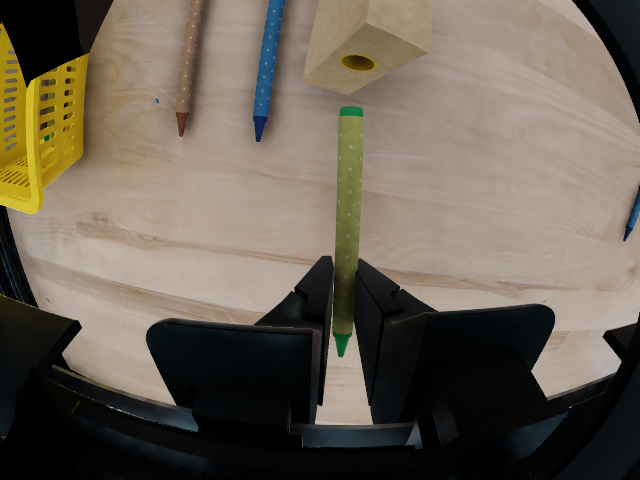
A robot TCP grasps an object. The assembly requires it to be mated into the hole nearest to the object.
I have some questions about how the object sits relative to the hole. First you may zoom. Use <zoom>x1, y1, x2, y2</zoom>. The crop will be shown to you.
<zoom>270, 0, 480, 210</zoom>
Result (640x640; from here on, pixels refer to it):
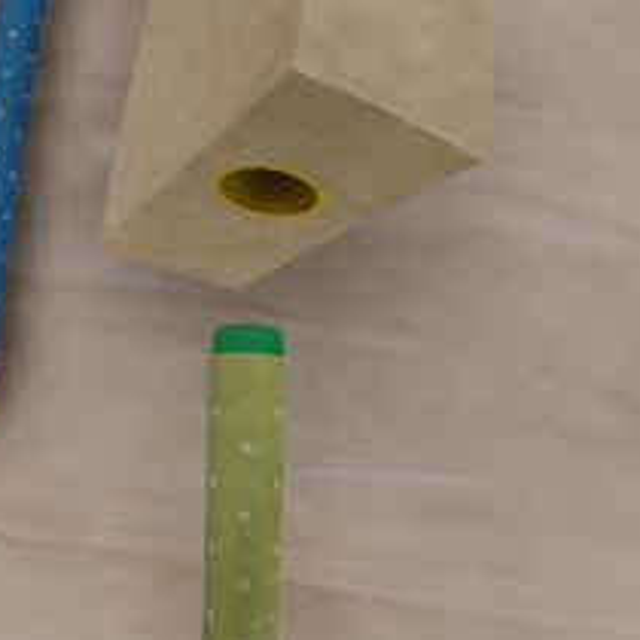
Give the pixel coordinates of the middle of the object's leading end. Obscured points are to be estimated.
[248, 329]
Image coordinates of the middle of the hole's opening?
[268, 192]
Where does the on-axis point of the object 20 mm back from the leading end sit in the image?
[243, 519]
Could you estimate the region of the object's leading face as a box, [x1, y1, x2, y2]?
[211, 323, 285, 335]
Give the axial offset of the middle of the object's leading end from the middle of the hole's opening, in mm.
17
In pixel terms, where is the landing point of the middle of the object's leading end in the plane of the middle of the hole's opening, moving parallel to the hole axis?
[268, 193]
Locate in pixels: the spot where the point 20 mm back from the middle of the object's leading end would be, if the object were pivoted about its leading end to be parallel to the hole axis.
[219, 515]
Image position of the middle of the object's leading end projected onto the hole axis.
[247, 329]
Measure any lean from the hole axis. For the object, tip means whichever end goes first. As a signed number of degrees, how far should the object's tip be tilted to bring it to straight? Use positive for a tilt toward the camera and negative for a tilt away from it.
-10°
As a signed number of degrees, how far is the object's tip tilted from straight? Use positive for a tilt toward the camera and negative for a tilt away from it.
+10°
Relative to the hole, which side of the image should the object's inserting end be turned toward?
Right
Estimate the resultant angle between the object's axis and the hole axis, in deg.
12
